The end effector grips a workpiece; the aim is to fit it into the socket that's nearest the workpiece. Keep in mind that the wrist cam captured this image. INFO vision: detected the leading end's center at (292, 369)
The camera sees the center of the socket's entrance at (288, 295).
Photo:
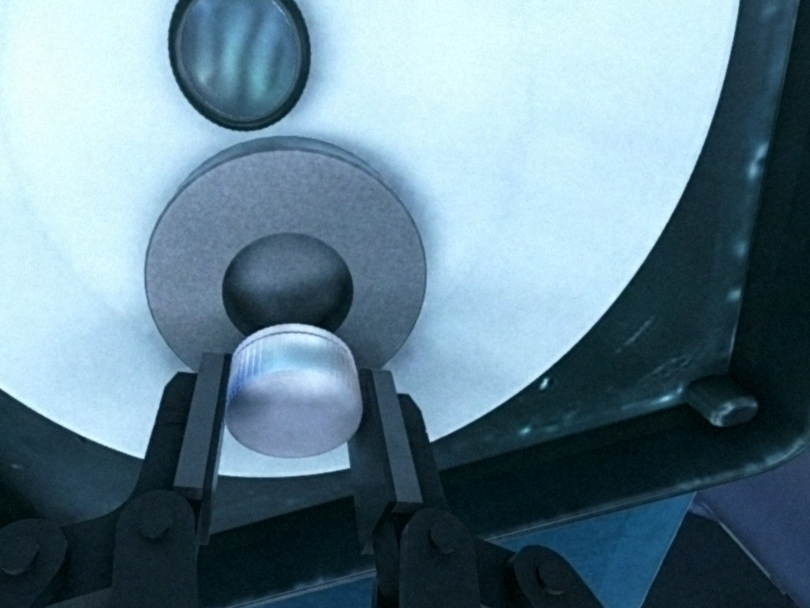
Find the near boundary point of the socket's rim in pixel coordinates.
(285, 232)

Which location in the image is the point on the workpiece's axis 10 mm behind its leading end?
(293, 399)

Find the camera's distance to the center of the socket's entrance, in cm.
12.9 cm

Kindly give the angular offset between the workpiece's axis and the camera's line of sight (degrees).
46.5

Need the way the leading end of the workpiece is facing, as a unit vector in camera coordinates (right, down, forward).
[-0.03, -0.67, 0.74]

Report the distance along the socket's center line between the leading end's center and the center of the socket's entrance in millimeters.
14.8 mm

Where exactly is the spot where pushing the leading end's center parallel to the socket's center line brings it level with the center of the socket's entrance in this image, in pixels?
(291, 338)

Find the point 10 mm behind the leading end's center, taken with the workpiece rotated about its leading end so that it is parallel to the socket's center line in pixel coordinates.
(294, 394)

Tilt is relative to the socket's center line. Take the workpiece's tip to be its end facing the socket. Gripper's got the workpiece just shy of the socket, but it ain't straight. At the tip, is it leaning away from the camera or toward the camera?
Toward

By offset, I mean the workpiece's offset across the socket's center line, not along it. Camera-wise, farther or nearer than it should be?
Farther
